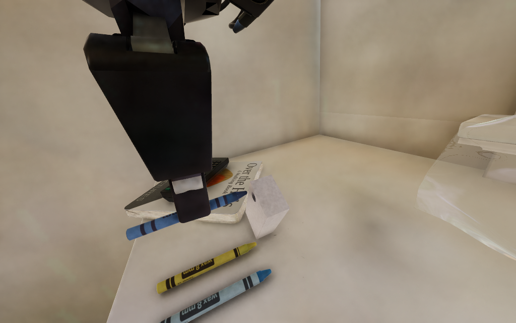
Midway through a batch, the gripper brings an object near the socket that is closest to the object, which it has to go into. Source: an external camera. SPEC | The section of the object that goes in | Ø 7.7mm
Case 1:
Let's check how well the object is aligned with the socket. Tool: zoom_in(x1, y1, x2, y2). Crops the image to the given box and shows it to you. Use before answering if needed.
zoom_in(170, 140, 270, 240)
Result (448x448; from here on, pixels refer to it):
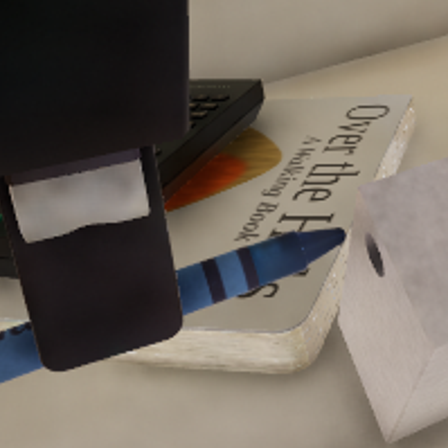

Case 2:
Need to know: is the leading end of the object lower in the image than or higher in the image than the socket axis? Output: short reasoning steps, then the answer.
Leading end at [345, 233], socket at [374, 254]
Gap along the axis ≈ 3.7 mm
Pushed straight in, it lands at [363, 226]
Its miss has a component of 29.8 px toward the top of the picture
Scale that way ≈ 5.32 px/mm
Offset = 29.8 / 5.32 = 5.6 mm
Answer: Higher

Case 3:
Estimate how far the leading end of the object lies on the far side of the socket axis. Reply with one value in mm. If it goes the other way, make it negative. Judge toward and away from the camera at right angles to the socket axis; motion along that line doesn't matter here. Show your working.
Leading end at [345, 233], socket at [374, 254]
Gap along the axis ≈ 3.7 mm
Pushed straight in, it lands at [363, 226]
Its miss has a component of 1.3 px to the far side
Scale that way ≈ 1.25 px/mm
Offset = 1.3 / 1.25 = 1.0 mm
Answer: 1.0

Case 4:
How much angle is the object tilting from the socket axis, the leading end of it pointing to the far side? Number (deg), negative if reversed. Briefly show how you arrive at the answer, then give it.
If it were straight, the object would be seen about 78° from end-on
It's seen about 77° from end-on
Its tail end leans 78 - 77 = 1° to the near side, so its leading end points to the far side
Answer: 1
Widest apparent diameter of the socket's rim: 49 px
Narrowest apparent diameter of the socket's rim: 12 px
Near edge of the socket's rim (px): [380, 253]
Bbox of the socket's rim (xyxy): [365, 231, 384, 278]
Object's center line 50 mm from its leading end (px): [69, 332]
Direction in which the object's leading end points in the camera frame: [0.90, -0.27, 0.34]
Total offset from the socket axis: 5.7 mm
